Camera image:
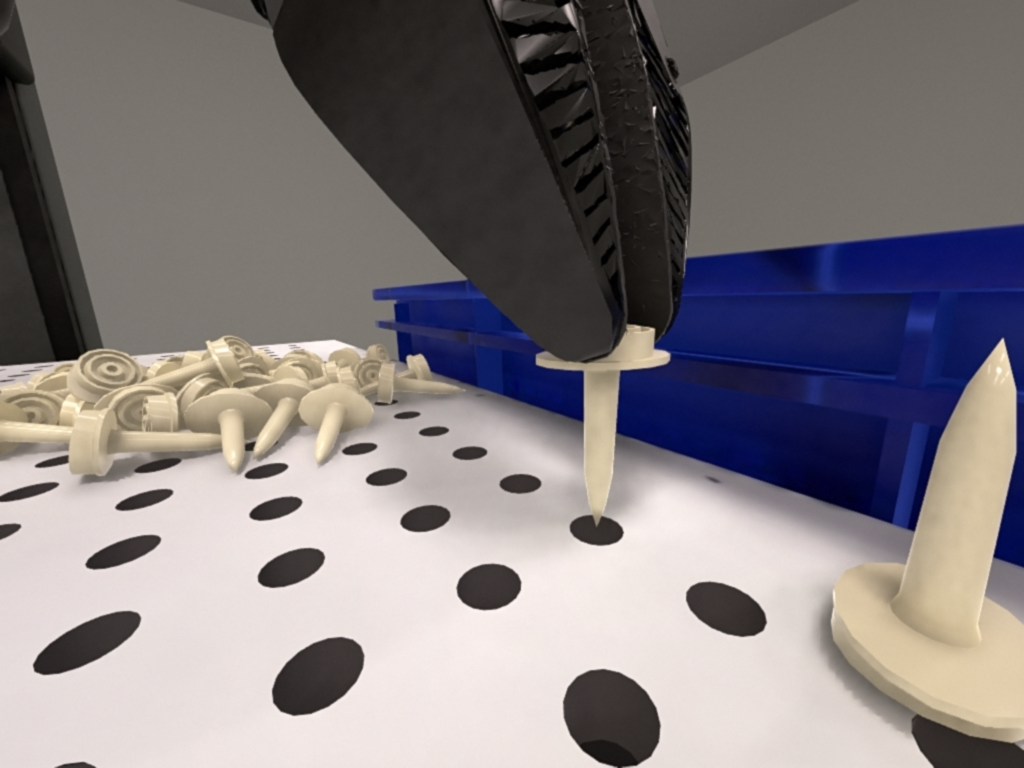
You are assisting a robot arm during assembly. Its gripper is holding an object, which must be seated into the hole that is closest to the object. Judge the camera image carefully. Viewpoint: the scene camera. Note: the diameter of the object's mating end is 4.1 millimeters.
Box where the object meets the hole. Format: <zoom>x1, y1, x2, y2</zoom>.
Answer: <zoom>450, 360, 700, 610</zoom>
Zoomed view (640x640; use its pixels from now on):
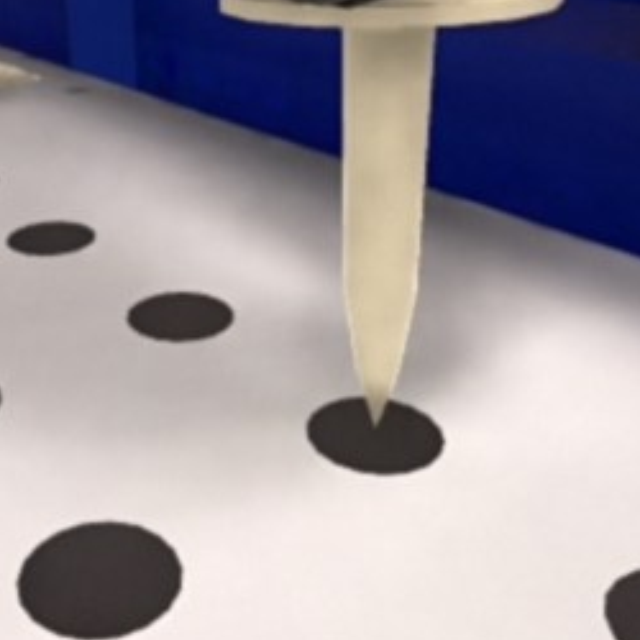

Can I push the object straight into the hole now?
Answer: Yes. It's lined up and straight, so slide it straight in.

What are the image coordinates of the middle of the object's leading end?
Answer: (375, 428)

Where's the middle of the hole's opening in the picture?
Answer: (374, 433)

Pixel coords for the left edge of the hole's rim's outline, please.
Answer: (305, 426)

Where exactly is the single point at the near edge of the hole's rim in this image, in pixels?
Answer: (373, 475)

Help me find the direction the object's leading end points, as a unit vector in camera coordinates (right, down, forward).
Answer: [0.02, 0.97, 0.22]

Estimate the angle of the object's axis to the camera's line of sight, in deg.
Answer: 58

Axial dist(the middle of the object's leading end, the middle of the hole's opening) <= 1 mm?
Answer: yes

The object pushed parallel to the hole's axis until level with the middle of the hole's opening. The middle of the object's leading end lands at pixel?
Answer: (375, 433)

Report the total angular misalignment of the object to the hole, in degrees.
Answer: 0
